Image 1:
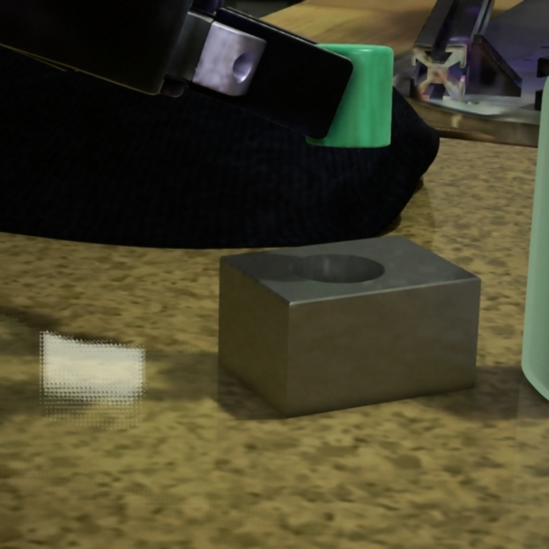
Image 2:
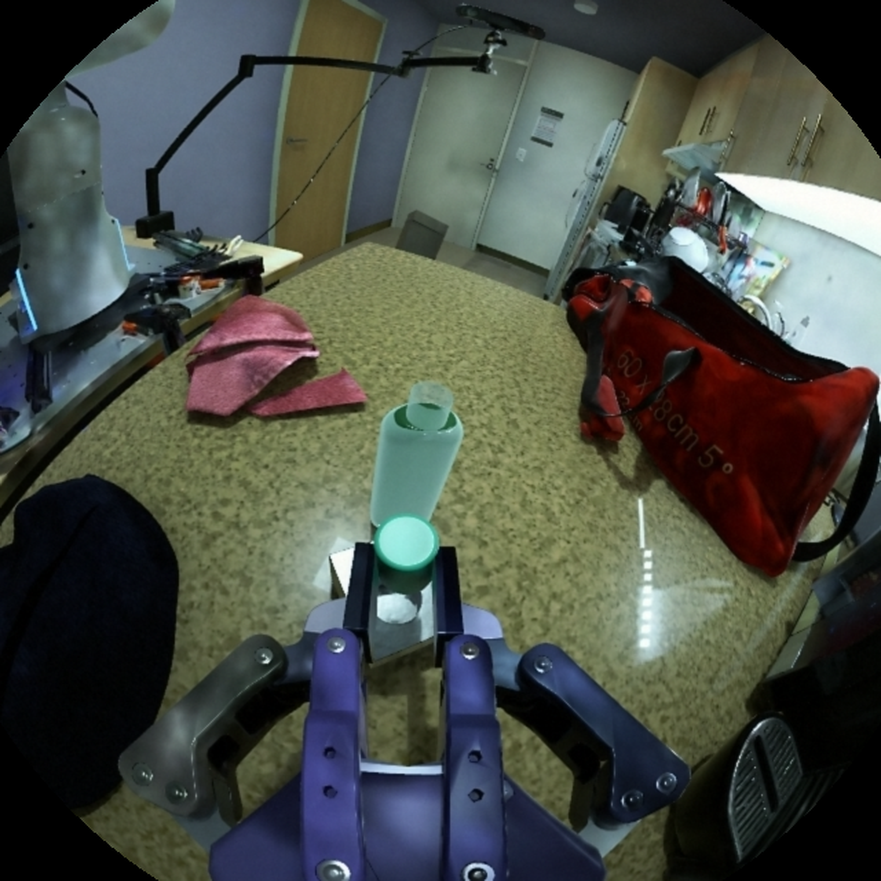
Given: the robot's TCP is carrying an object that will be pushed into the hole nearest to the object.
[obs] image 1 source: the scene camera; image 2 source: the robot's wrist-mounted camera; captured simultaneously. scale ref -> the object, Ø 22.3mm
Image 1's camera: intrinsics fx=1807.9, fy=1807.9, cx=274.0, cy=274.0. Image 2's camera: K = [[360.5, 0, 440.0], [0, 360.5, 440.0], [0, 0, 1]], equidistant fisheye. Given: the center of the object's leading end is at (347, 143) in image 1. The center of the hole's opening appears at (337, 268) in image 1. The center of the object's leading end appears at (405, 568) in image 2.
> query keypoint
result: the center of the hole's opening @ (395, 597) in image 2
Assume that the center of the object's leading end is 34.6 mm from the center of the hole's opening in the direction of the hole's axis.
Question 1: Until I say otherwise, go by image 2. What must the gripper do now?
Swing the object's top 7.7° right and 2.4° farther from the camera, pivoting on its bottom. Move the object 1.5 mm closer to the camera. Then slide it straight in.
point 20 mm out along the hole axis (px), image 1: (339, 196)
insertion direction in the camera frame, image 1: [-0.02, 0.95, 0.31]
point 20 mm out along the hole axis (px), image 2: (400, 584)
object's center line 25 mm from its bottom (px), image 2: (406, 540)
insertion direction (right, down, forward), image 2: [-0.22, 0.66, 0.71]
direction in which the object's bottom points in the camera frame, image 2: [-0.08, 0.68, 0.73]
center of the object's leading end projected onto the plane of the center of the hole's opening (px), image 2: (395, 594)
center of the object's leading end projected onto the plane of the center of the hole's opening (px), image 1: (343, 268)
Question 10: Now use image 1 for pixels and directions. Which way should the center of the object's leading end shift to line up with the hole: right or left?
left
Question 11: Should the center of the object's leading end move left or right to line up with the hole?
left
